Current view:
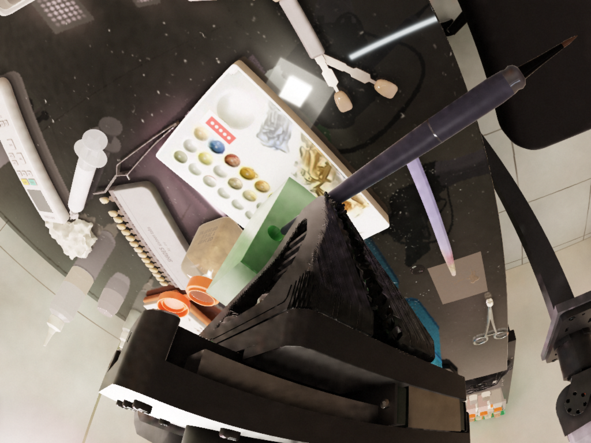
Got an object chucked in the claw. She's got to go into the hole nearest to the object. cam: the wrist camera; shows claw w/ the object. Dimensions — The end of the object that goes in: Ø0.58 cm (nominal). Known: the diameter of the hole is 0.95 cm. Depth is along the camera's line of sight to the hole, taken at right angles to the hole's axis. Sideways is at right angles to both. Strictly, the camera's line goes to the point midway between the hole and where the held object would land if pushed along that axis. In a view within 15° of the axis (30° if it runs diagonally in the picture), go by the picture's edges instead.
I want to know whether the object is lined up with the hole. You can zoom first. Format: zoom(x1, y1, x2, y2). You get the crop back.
zoom(220, 170, 320, 270)
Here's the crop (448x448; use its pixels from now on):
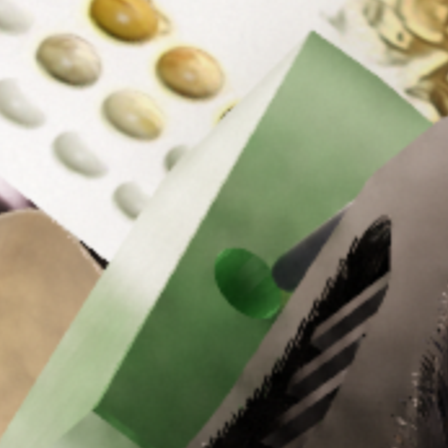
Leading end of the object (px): (283, 278)
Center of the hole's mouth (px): (248, 282)
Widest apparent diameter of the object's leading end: 39 px
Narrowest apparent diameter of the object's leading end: 29 px
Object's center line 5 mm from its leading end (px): (306, 262)
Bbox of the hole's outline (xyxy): [214, 248, 281, 318]
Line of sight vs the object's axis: 41°
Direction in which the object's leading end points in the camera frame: [-0.58, 0.39, 0.72]

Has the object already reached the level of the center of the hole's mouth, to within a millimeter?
Yes
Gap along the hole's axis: 0.6 mm
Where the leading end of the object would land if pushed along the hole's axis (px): (280, 280)

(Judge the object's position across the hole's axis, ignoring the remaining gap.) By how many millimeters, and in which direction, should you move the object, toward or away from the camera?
4.6 mm toward the camera

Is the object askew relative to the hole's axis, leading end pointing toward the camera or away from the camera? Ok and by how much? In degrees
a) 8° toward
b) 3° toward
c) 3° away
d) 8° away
d

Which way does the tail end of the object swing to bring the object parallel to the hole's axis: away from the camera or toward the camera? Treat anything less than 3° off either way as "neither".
Away

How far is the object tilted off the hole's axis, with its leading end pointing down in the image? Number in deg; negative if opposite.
-4

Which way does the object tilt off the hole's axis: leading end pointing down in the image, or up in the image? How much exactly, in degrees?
Up, 4°
